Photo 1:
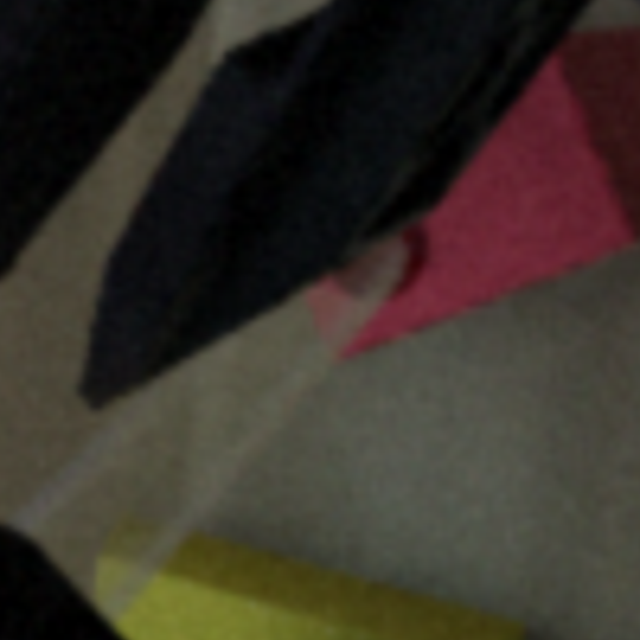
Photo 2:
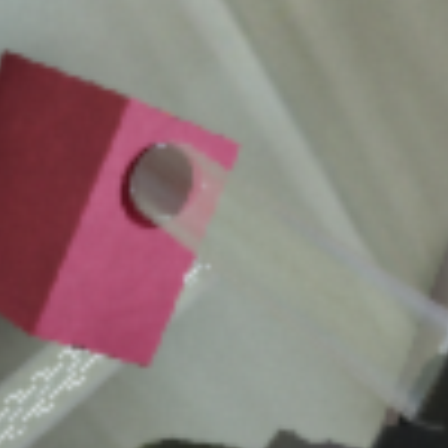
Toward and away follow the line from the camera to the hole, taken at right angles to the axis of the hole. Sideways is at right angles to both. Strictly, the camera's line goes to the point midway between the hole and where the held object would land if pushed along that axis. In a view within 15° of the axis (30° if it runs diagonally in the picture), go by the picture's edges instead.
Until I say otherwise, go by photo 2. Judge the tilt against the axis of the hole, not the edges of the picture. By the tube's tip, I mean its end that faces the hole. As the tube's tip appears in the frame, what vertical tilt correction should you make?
Tip tilted down
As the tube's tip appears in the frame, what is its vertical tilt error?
Tip tilted up
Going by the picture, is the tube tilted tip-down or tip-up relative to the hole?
tip-up
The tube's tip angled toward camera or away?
away
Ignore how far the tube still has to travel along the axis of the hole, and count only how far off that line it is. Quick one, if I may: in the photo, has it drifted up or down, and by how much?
Up, 1.6 mm
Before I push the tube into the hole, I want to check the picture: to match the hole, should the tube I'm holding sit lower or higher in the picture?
lower
